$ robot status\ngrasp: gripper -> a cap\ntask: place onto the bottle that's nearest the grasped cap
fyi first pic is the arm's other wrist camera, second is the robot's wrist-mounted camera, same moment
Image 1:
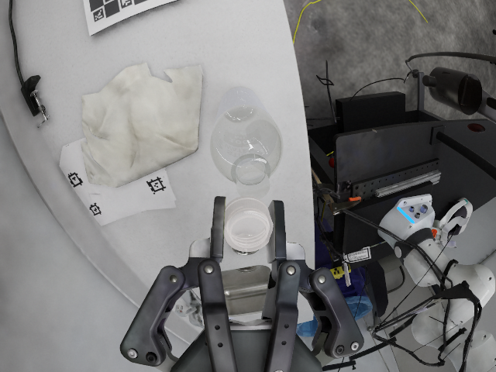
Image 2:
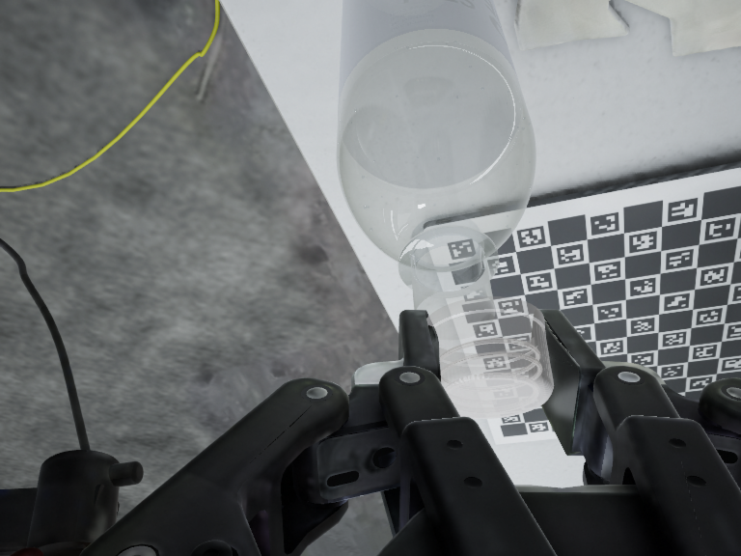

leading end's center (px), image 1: (246, 216)
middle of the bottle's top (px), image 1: (251, 173)
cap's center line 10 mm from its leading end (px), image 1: (247, 224)
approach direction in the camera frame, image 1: [-0.07, -0.54, 0.84]
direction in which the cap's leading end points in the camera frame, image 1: [-0.09, -0.37, 0.92]
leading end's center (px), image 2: (482, 327)
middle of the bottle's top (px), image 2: (448, 268)
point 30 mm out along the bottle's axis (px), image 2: (458, 347)
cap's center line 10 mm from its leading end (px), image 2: (486, 362)
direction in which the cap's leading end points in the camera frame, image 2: [0.00, -0.85, 0.53]
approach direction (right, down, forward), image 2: [-0.01, -0.73, 0.68]
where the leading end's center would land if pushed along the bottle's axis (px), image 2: (467, 235)
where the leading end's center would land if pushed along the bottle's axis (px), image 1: (243, 188)

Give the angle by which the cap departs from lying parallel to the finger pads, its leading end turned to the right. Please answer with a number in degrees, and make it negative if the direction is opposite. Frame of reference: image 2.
0

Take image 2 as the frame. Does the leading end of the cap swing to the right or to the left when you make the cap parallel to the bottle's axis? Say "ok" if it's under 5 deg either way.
ok

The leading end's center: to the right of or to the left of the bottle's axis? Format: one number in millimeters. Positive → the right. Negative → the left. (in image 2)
+7.0

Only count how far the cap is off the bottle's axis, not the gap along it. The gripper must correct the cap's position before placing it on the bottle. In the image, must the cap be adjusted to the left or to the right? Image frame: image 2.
To the left

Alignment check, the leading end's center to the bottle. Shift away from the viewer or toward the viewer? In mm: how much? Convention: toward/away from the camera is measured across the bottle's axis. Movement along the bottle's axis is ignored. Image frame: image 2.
away, 13.0 mm

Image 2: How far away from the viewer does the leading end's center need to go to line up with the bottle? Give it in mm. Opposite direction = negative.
+13.0

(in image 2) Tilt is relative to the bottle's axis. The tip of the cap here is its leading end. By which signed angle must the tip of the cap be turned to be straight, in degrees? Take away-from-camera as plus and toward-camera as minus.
+10°

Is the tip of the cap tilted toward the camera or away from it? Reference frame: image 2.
toward
